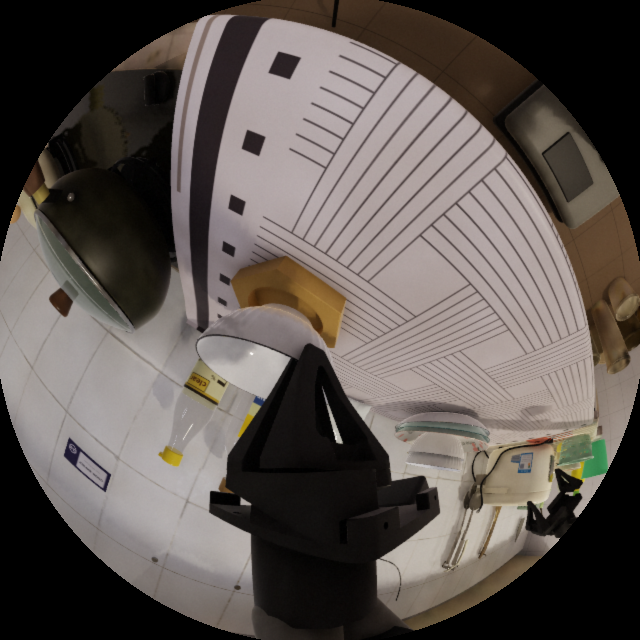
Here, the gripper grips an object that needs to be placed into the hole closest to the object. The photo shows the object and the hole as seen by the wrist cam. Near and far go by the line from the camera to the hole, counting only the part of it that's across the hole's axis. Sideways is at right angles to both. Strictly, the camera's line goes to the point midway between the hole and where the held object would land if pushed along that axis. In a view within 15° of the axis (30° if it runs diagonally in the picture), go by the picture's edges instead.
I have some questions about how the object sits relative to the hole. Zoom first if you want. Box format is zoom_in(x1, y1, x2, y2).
zoom_in(200, 240, 390, 430)
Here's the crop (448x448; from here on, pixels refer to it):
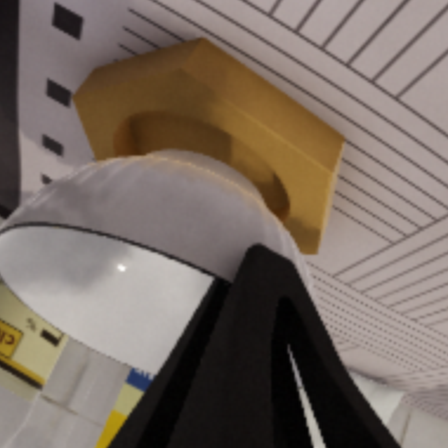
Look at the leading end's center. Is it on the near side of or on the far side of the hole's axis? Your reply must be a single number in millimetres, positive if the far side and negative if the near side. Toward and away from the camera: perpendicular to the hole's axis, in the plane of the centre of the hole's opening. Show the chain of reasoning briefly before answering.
Leading end at [197, 199], hole at [197, 180]
Gap along the axis ≈ 18.3 mm
Pushed straight in, it lands at [216, 162]
Its miss has a component of 24.9 px to the near side
Scale that way ≈ 1.24 px/mm
Offset = 24.9 / 1.24 = 20.1 mm
Answer: -20.1
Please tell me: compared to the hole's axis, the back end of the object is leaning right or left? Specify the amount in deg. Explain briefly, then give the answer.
Leading end at [197, 199]
50 mm back along its center line: [151, 315]
If it were straight, that would be at [139, 314]
The difference has a component of 11.0 px right
At about 2.97 px/mm, that's 11.0 / 2.97 = 3.7 mm
Its back end leans asin(3.7 / 50) = 4° that way, so its leading end points left
Answer: 4° right
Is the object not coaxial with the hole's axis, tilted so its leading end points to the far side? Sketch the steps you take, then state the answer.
If it were straight, the object would be seen about 62° from end-on
It's seen about 57° from end-on
Its back end leans 62 - 57 = 5° to the near side, so its leading end points to the far side
Answer: yes
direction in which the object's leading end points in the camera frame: [0.22, -0.76, 0.60]
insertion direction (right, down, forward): [0.33, -0.78, 0.54]
